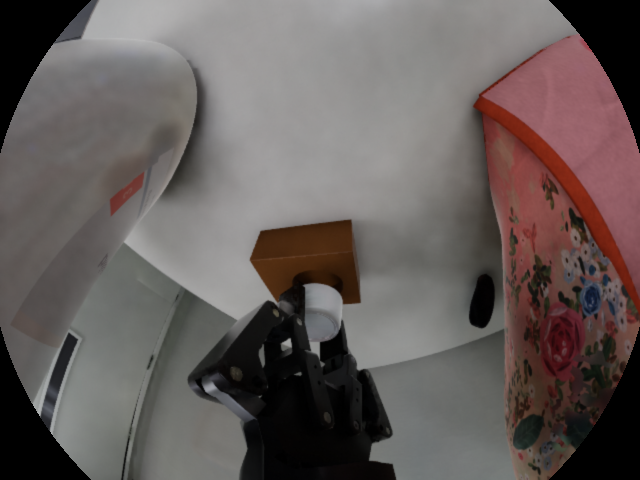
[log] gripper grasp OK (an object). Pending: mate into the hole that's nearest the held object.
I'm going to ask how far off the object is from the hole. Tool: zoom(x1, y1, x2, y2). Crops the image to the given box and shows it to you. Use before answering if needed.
zoom(270, 260, 390, 380)
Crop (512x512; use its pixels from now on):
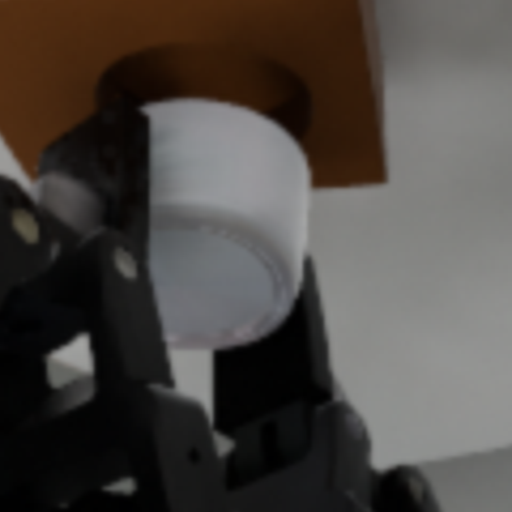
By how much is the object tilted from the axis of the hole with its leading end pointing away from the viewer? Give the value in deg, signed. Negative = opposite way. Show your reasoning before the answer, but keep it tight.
Leading end at (196, 180)
20 mm back along its center line: (187, 261)
If it were straight, that would be at (187, 272)
The difference has a component of 9.0 px toward the viewer
At about 2.33 px/mm, that's 9.0 / 2.33 = 3.9 mm
Its back end leans asin(3.9 / 20) = 11° that way, so its leading end points away from the viewer
Answer: 11
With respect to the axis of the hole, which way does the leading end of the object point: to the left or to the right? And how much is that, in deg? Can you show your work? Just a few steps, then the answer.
Leading end at (196, 180)
20 mm back along its center line: (187, 261)
If it were straight, that would be at (187, 272)
The difference has a component of 1.4 px to the left
At about 5.54 px/mm, that's 1.4 / 5.54 = 0.3 mm
Its back end leans asin(0.3 / 20) = 1° that way, so its leading end points to the right
Answer: 1° right
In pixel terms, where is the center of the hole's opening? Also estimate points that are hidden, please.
(204, 111)
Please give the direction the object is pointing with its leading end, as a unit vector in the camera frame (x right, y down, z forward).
[0.07, -0.53, 0.84]
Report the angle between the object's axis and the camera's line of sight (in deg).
48
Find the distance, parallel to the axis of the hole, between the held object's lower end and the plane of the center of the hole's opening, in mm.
18.1 mm
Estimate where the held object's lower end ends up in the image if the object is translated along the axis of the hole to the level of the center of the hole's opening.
(204, 105)
